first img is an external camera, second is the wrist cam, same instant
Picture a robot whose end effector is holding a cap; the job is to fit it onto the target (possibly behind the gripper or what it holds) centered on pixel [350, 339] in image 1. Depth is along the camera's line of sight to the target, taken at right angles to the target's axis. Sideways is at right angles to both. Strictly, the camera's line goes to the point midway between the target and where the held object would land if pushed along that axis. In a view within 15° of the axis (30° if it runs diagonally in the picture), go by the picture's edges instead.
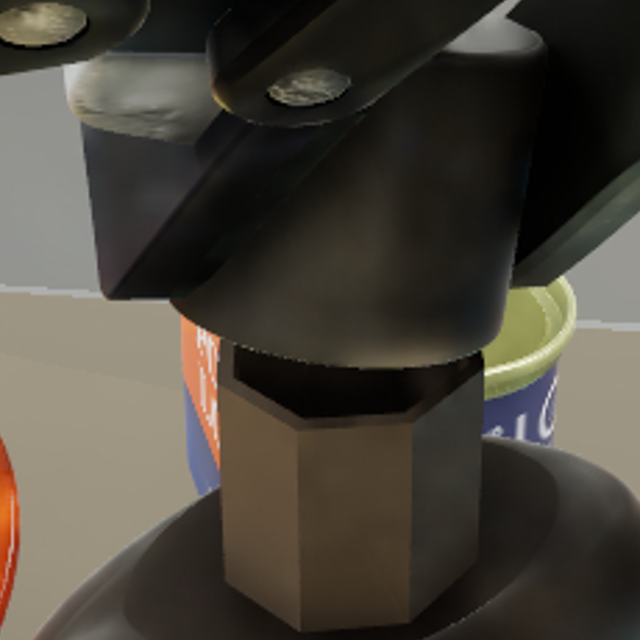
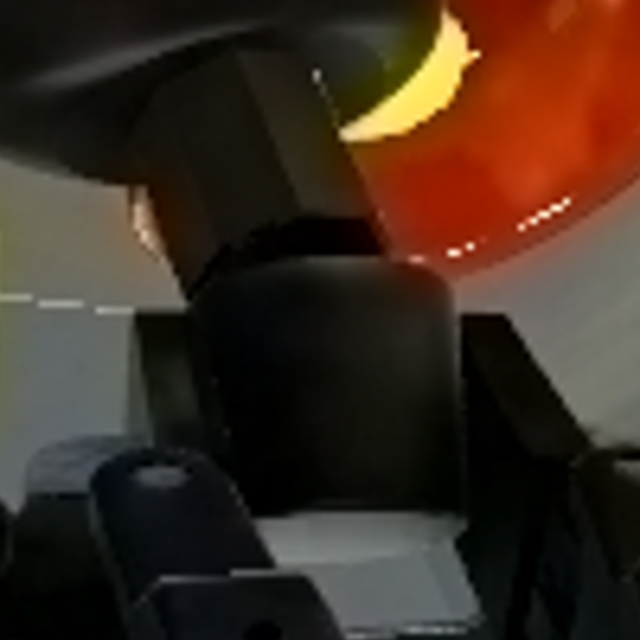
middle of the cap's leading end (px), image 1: (335, 302)
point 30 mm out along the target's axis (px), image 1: (348, 47)
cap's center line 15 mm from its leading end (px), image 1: (361, 140)
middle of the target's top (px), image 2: (291, 274)
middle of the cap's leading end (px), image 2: (320, 304)
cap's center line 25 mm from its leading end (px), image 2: (329, 526)
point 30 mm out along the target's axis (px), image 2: (382, 509)
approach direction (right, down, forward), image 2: [-0.22, -0.78, 0.58]
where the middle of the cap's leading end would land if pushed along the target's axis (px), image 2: (306, 268)
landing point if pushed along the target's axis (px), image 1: (335, 347)
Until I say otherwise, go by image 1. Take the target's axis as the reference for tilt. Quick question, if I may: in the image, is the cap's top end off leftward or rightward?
It is off 9° rightward.
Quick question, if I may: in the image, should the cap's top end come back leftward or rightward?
It should come back 9° leftward.
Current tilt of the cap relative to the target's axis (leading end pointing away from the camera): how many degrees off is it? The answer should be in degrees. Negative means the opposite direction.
-17
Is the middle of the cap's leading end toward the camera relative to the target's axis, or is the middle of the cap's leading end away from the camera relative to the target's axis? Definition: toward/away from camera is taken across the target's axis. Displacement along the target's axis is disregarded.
toward
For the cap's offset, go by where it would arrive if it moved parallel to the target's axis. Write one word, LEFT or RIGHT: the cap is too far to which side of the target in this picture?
LEFT
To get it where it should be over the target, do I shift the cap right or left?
right
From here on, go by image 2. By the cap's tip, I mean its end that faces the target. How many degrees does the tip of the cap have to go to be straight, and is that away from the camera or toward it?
7°, away from the camera
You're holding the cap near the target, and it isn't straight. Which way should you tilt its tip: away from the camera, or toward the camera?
away
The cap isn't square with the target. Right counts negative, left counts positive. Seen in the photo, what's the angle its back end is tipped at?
18°
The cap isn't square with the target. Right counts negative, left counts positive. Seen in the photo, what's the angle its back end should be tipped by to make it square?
-18°
